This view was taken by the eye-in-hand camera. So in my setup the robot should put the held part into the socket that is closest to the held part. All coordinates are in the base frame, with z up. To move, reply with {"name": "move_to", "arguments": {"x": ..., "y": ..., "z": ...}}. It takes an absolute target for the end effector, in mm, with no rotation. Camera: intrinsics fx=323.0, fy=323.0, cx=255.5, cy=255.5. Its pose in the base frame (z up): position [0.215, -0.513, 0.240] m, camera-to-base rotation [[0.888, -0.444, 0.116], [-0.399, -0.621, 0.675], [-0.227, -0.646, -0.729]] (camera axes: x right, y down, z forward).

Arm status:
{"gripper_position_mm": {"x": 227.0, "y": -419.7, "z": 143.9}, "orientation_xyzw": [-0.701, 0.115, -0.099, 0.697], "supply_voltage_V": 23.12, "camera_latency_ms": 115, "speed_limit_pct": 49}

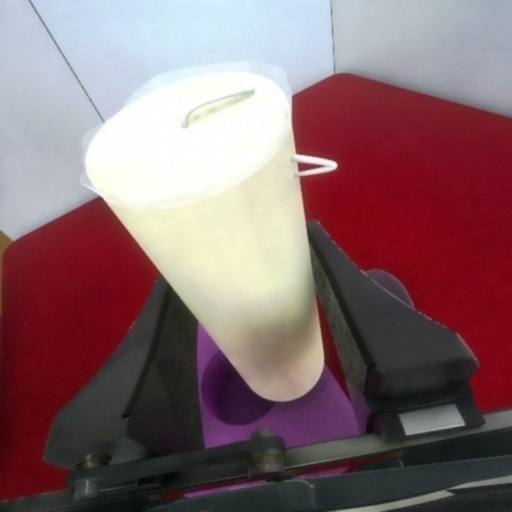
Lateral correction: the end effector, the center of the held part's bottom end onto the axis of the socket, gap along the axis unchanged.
{"name": "move_to", "arguments": {"x": 200.1, "y": -416.8, "z": 143.9}}
